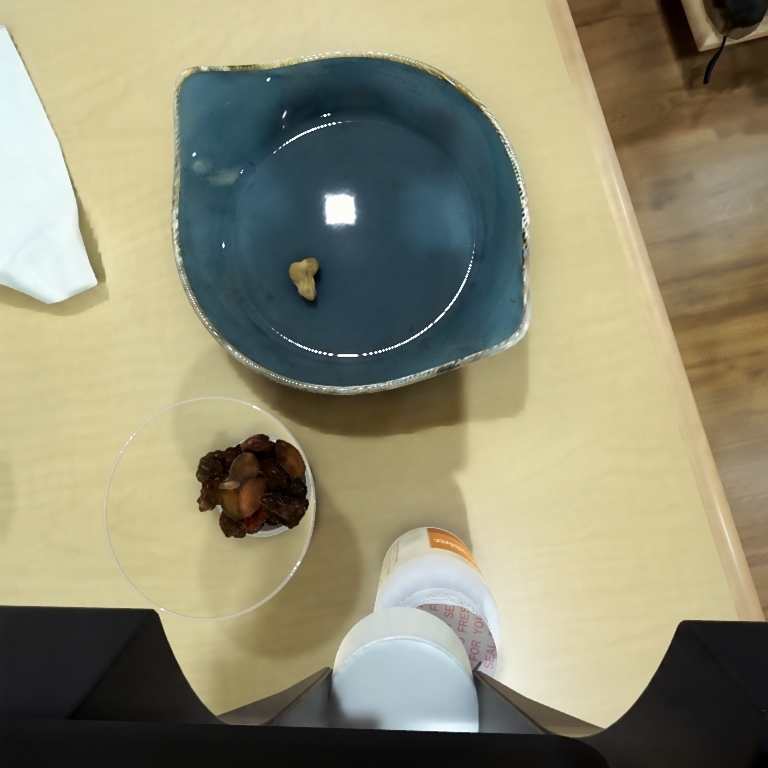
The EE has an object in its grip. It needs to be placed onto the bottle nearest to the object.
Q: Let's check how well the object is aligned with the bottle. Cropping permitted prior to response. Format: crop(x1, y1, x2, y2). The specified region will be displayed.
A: crop(240, 468, 540, 768)
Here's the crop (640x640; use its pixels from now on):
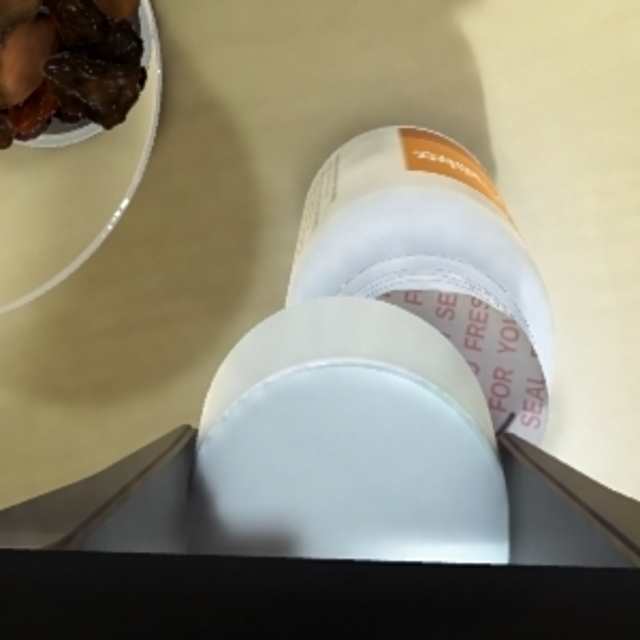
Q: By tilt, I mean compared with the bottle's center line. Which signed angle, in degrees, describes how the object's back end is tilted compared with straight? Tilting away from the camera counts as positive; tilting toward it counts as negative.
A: +5.3°
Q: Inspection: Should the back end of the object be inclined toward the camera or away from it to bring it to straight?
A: The back end should be inclined 5.3° toward the camera.
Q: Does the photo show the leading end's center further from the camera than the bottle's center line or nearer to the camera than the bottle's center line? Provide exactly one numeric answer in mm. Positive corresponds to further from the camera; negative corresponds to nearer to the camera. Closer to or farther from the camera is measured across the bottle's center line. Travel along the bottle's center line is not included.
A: +2.2
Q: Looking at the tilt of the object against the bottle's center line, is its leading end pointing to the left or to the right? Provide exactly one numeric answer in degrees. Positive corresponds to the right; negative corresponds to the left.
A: -1.1
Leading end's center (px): (345, 443)
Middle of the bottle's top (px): (427, 406)
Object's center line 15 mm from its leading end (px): (346, 516)
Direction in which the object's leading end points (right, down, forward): [0.03, 0.02, 1.00]
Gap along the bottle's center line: 5.5 mm
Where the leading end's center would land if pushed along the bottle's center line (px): (346, 423)
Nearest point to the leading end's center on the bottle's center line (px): (430, 425)
